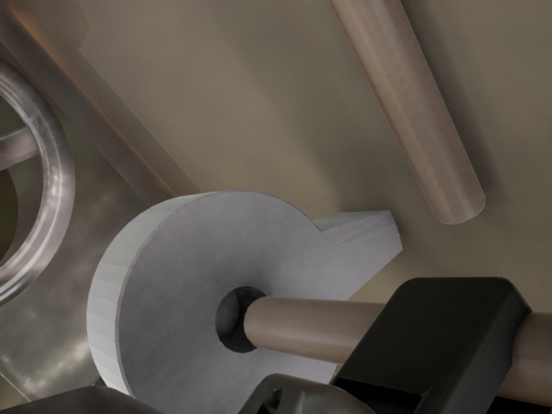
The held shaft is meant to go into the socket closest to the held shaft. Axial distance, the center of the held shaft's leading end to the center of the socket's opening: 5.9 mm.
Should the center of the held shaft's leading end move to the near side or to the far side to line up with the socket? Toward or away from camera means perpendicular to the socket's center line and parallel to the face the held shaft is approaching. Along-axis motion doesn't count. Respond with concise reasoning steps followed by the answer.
Leading end at (264, 322), socket at (244, 319)
Gap along the axis ≈ 5.9 mm
Pushed straight in, it lands at (252, 319)
Its miss has a component of 6.9 px to the far side
Scale that way ≈ 3.58 px/mm
Offset = 6.9 / 3.58 = 1.9 mm
Final answer: Near side
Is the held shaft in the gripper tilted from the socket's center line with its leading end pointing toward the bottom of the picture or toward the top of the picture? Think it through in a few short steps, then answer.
Leading end at (264, 322)
50 mm back along its center line: (422, 342)
If it were straight, that would be at (420, 360)
The difference has a component of 18.1 px toward the top of the picture
At about 6.2 px/mm, that's 18.1 / 6.2 = 2.9 mm
Its rear end leans asin(2.9 / 50) = 3° that way, so its leading end points toward the bottom of the picture
Final answer: Down
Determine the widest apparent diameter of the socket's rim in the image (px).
67 px
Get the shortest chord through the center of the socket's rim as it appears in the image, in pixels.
57 px
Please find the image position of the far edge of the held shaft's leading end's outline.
(285, 327)
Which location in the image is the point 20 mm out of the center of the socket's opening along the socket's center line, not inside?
(290, 330)
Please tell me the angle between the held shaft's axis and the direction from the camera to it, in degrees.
31°
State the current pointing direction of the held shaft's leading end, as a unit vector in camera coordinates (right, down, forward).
[-0.53, 0.10, 0.84]
